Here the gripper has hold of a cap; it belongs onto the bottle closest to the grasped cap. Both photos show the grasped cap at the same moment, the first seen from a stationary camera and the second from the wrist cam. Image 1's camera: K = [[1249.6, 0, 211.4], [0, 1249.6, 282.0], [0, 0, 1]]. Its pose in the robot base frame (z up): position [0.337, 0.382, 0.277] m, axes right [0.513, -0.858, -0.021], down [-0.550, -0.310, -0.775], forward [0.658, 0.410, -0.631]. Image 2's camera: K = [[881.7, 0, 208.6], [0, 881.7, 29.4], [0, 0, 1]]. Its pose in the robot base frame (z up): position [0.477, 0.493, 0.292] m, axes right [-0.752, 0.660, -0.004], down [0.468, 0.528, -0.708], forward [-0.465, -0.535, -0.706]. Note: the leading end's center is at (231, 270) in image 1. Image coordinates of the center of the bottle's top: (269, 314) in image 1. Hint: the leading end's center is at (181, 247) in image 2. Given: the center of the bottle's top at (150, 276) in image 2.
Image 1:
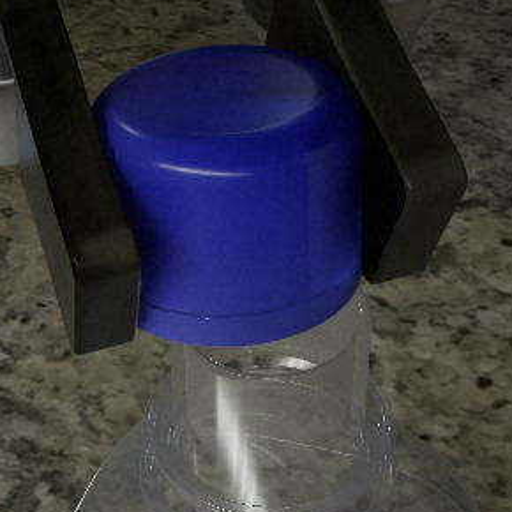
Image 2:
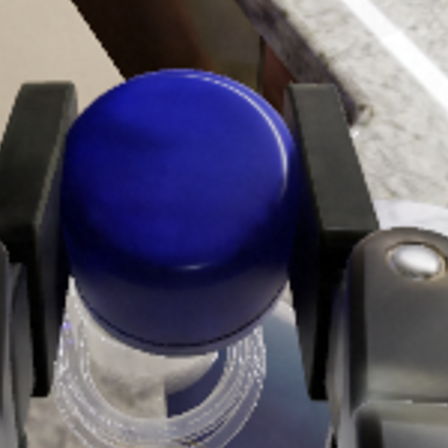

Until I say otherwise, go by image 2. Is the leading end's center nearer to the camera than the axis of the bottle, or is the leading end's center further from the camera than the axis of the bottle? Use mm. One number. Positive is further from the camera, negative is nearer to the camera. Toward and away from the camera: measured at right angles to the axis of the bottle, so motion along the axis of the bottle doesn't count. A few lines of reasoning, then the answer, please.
Image 2: leading end at (181, 247), bottle at (150, 276)
Image 1: leading end at (231, 270), bottle at (269, 314)
Let g be the gap along the axis, d the offset away from image 2's camera, and s the offset to the right in image 2
s ≈ 4.8 mm
In image 2 it looks 3.3 mm out along the axis: 0.5 g + 0.87 d - 0.03 s = 3.3
In image 1 it looks 5.2 mm out along the axis: 0.76 g - 0.58 d - 0.29 s = 5.2
Solving: g = 8.1 mm, d = -0.7 mm
=> -0.7
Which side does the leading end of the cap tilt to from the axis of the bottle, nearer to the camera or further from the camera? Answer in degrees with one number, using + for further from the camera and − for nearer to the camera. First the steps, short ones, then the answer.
Leading end at (181, 247)
20 mm back along its center line: (178, 173)
If it were straight, that would be at (177, 160)
The difference has a component of 12.2 px nearer to the camera
At about 6.67 px/mm, that's 12.2 / 6.67 = 1.8 mm
Its tail end leans asin(1.8 / 20) = 5° that way, so its leading end points further from the camera
=> 5
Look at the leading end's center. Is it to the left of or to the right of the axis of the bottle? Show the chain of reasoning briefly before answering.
Leading end at (181, 247), bottle at (150, 276)
Gap along the axis ≈ 8.1 mm
Pushed straight on, it lands at (183, 277)
Its miss has a component of 32.8 px to the right
Scale that way ≈ 6.9 px/mm
Offset = 32.8 / 6.9 = 4.8 mm
=> right
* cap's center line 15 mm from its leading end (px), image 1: (225, 158)
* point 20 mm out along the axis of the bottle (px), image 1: (271, 180)
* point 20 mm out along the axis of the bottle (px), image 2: (142, 197)
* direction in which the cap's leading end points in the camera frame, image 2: [0.00, 0.64, 0.77]
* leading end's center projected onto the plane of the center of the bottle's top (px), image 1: (232, 321)
